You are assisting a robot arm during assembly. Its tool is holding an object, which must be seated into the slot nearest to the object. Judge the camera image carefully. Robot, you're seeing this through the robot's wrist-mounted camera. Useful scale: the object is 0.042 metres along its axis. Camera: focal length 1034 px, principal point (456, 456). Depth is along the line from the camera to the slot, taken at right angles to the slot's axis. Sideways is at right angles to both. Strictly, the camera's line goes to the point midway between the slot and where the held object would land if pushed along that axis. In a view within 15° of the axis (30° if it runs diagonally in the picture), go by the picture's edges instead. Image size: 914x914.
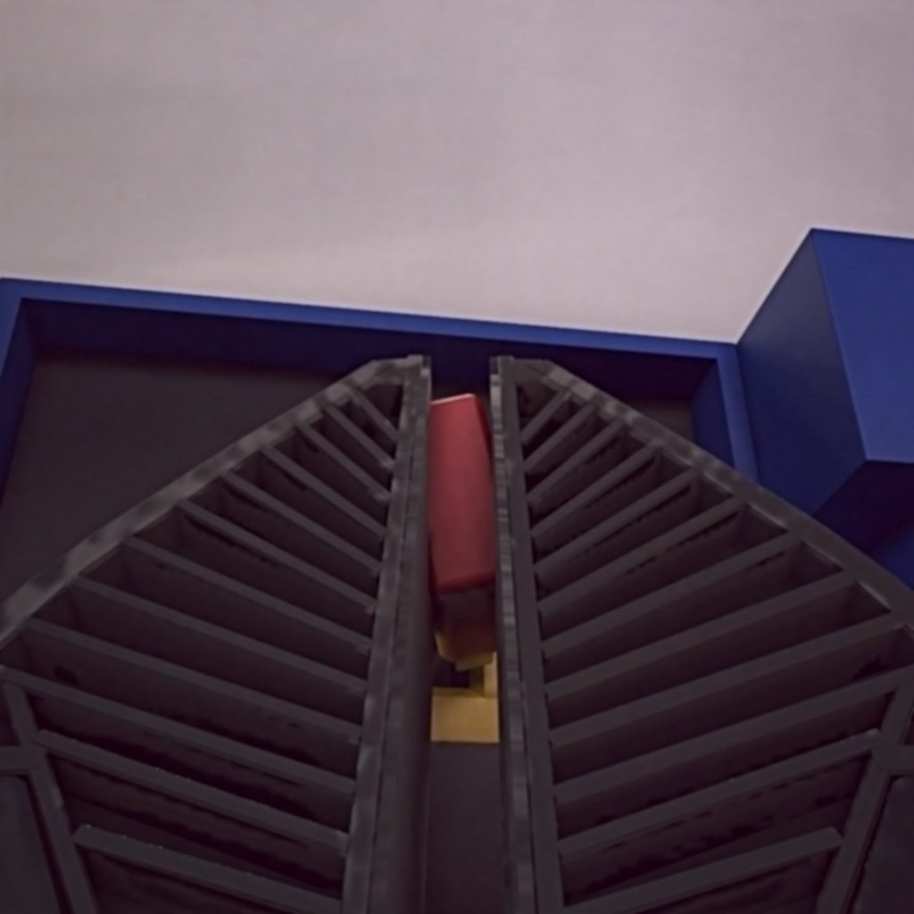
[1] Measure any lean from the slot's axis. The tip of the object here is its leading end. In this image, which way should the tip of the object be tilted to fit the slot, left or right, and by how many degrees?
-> Left, 6 degrees

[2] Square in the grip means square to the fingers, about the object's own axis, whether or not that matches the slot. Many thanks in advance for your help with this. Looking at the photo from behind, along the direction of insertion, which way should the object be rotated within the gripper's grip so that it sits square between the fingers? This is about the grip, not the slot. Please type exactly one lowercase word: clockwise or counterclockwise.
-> clockwise

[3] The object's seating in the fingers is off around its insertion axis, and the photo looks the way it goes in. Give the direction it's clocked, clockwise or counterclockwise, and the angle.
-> counterclockwise, 12°

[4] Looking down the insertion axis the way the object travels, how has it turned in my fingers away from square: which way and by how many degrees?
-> Counterclockwise, 12 degrees

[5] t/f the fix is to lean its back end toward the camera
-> false

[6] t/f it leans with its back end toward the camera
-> true

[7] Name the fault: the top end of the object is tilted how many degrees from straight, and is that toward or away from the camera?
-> 11 degrees toward the camera

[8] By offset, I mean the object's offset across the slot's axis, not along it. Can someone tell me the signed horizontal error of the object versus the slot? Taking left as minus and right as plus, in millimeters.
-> +1.4 mm

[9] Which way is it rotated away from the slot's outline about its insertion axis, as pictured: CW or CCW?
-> CCW

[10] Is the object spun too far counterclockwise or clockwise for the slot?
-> Counterclockwise

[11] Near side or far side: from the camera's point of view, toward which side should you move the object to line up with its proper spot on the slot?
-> Near side

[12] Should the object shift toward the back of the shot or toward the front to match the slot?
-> Toward the front

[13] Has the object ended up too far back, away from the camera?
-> Yes
